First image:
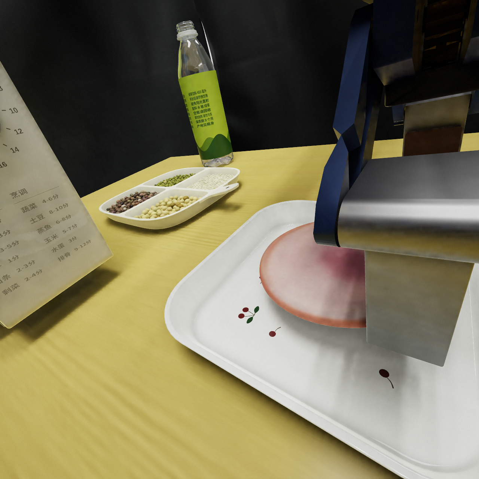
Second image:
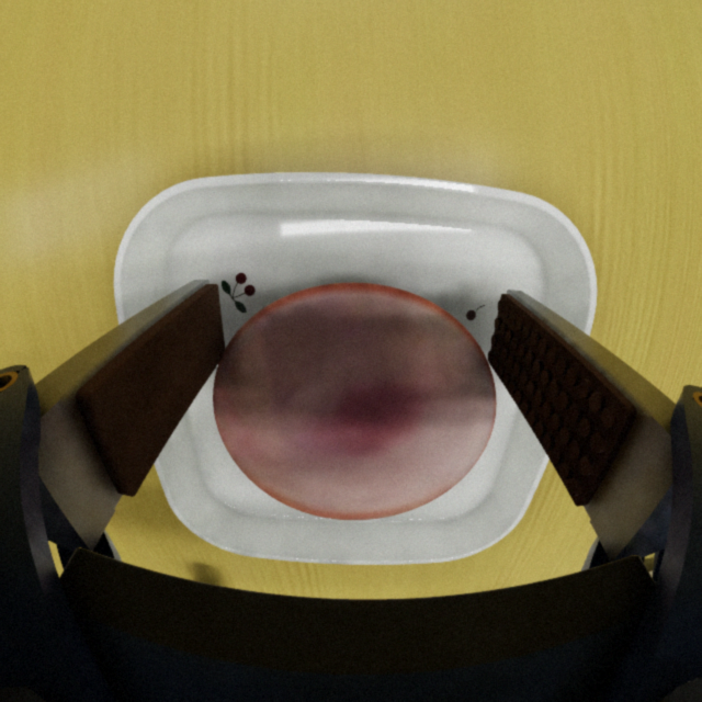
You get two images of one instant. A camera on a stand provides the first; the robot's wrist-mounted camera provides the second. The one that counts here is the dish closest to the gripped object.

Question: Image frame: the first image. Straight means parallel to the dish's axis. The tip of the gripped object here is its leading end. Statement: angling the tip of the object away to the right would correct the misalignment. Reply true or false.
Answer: false
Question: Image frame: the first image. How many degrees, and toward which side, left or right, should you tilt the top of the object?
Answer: 3 degrees, right
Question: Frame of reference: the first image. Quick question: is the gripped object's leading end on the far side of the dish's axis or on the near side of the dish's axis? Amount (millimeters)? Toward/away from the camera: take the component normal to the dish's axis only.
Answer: near side, 2 mm
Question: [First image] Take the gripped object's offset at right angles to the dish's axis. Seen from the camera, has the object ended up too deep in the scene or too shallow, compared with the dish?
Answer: Too shallow
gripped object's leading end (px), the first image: (339, 262)
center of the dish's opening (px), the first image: (328, 264)
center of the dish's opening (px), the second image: (352, 432)
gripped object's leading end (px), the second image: (354, 423)
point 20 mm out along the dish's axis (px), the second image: (351, 475)
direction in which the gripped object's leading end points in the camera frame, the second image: [0.01, -0.43, 0.90]
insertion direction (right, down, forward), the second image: [0.00, -0.38, 0.92]
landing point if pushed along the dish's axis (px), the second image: (354, 417)
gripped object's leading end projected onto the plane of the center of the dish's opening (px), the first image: (339, 266)
